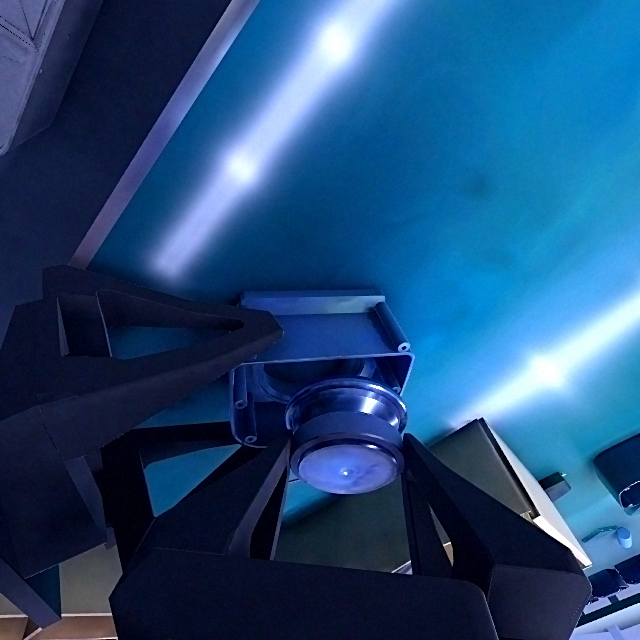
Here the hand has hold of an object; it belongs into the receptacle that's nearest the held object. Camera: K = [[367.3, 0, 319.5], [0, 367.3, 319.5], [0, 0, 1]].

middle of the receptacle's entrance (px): (320, 404)
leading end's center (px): (345, 414)
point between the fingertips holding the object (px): (346, 443)
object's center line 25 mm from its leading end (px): (347, 468)
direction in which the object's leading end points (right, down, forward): [0.02, -0.64, 0.77]
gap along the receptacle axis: 7.6 mm
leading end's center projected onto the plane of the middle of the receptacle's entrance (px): (340, 401)
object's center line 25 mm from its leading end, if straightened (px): (362, 467)

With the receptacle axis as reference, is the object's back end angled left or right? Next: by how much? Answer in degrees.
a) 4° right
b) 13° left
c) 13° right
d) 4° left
b

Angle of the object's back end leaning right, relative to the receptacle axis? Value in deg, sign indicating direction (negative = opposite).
-13
